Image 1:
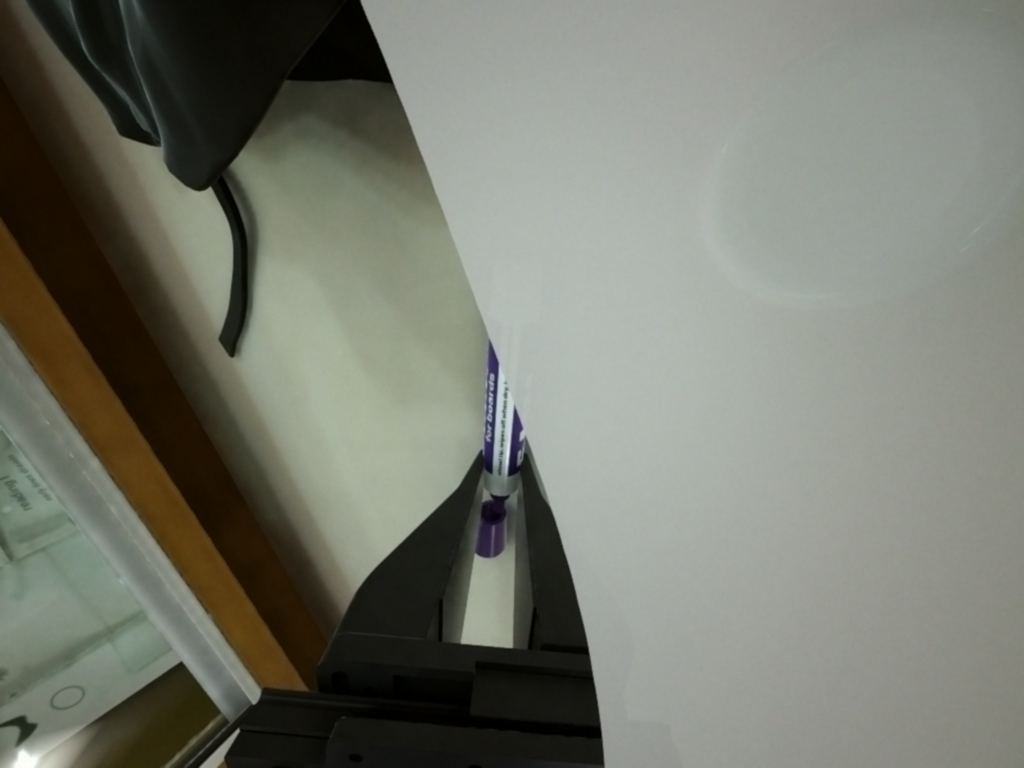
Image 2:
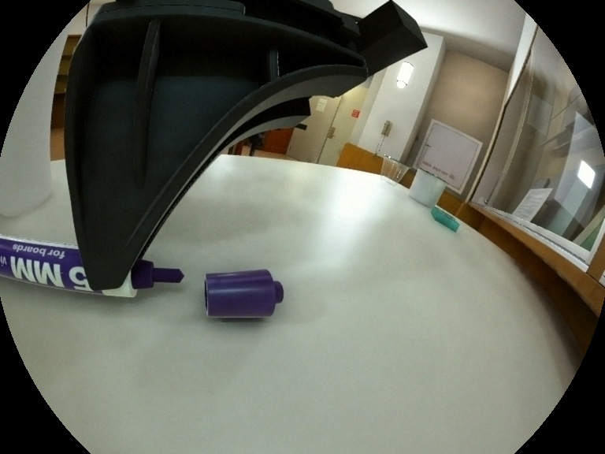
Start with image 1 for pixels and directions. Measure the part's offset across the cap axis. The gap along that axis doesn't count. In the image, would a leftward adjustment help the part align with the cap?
Yes

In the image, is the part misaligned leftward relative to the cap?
No

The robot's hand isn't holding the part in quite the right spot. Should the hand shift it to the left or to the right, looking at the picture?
It should shift it to the left.

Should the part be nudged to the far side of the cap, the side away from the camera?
Yes
